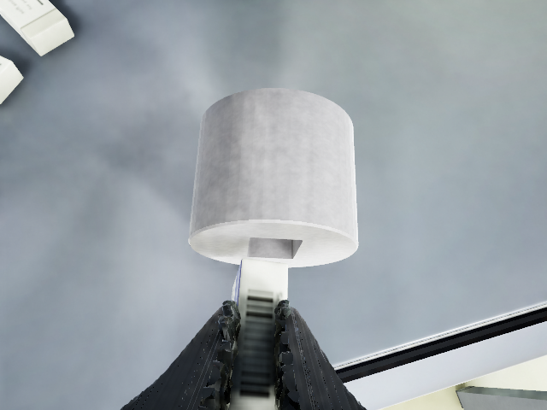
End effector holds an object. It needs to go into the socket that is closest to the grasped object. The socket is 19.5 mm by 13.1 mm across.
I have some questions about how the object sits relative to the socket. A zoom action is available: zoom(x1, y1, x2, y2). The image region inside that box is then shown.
zoom(130, 70, 470, 410)
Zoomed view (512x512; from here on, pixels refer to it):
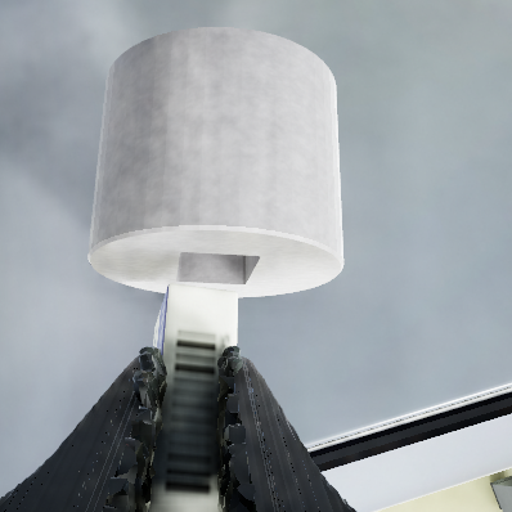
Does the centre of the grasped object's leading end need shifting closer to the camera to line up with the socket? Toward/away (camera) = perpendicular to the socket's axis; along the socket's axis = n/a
no
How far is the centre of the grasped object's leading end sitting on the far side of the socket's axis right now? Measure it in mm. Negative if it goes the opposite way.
-6.6
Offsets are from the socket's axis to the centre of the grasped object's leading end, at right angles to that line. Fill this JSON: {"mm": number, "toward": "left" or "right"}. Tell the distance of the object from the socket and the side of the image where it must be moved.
{"mm": 3.3, "toward": "right"}
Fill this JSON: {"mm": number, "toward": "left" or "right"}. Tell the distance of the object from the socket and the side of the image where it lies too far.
{"mm": 3.3, "toward": "left"}
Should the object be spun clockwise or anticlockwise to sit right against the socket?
anticlockwise
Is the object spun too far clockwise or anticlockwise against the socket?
clockwise
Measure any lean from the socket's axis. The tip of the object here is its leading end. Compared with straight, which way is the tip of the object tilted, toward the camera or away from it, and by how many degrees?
Away from the camera, 13°
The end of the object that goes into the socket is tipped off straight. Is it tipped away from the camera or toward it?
away
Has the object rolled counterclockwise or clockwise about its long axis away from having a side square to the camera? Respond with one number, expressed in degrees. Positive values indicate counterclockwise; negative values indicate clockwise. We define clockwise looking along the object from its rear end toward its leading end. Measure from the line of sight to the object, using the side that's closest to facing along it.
-8
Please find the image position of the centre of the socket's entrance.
[215, 269]
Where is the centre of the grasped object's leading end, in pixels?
[194, 309]
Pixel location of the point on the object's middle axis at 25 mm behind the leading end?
[183, 475]
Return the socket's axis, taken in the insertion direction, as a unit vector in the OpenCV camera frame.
[0.03, -0.93, 0.36]
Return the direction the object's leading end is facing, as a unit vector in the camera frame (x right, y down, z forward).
[0.04, -0.83, 0.55]
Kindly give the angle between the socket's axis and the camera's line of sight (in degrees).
75°
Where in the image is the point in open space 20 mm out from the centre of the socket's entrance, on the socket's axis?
[212, 388]
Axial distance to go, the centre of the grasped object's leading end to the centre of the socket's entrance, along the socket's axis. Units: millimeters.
8.4 mm
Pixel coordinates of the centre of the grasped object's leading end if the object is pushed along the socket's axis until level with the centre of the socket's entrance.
[196, 258]
